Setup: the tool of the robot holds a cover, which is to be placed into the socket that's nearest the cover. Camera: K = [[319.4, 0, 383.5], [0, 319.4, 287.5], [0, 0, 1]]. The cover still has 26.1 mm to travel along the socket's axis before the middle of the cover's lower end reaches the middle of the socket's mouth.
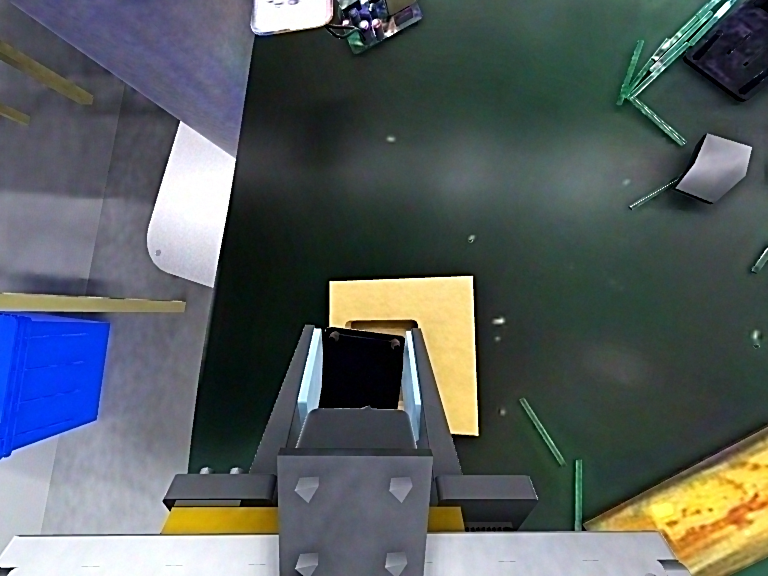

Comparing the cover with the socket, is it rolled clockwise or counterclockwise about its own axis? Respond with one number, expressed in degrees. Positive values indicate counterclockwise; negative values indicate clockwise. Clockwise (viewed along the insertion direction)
-9
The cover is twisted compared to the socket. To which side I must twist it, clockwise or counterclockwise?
Counterclockwise
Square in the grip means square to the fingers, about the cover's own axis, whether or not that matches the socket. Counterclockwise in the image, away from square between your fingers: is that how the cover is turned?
No
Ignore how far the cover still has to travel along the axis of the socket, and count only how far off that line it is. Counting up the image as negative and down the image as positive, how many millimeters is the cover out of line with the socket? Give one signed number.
+3.0 mm
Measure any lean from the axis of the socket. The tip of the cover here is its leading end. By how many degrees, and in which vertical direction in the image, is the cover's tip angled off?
4° up
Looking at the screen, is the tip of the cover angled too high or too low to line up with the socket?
Too high
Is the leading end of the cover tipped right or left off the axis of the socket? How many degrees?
Left, 15°
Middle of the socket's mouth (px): [380, 362]
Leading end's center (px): [360, 376]
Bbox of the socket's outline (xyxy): [344, 319, 420, 407]
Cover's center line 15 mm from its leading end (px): [358, 384]
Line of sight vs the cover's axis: 14°
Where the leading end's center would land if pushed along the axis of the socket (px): [374, 367]
